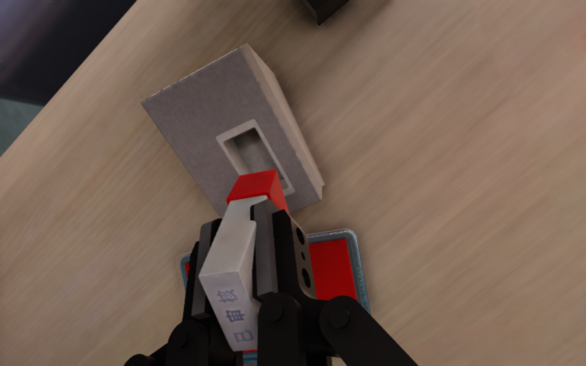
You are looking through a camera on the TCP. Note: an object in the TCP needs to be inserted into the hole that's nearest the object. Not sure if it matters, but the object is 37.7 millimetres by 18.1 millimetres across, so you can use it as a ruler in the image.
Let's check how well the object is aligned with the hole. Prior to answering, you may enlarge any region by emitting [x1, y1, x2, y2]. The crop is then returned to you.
[100, 26, 440, 366]
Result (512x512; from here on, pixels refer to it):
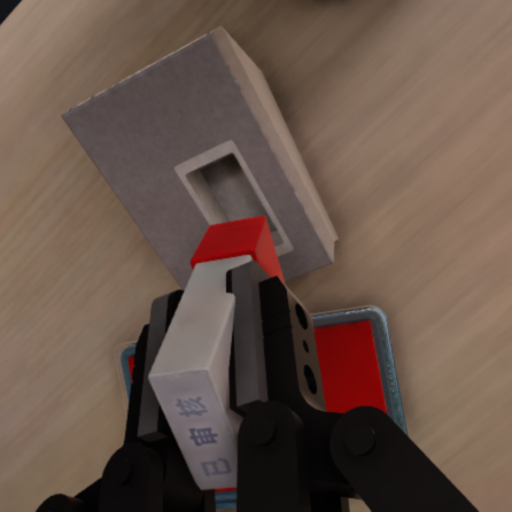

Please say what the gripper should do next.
Roll the object 13 degrees counterclockwise, as seen from its tail end. Move the object 12.1 mm left and 1.6 mm closer to the camera. Then guide it straight in.

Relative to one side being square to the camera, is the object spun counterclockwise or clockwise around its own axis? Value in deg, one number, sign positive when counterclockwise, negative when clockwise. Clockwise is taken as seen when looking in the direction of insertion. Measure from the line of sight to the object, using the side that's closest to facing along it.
30

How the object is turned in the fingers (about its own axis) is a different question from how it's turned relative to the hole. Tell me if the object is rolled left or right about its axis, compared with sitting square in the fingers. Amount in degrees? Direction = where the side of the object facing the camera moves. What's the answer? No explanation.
Right, 12 degrees
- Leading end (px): (253, 273)
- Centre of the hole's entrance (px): (235, 209)
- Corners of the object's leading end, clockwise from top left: (208, 225), (265, 214), (295, 318), (242, 325)
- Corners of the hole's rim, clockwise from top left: (184, 174), (232, 151), (284, 243), (238, 261)
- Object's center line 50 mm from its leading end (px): (218, 384)
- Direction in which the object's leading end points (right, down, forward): [0.10, -0.45, 0.89]
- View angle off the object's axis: 32 degrees
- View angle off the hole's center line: 28 degrees
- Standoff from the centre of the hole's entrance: 34.1 mm
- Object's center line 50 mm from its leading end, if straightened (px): (223, 390)
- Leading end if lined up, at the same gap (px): (217, 257)
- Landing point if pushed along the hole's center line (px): (266, 223)
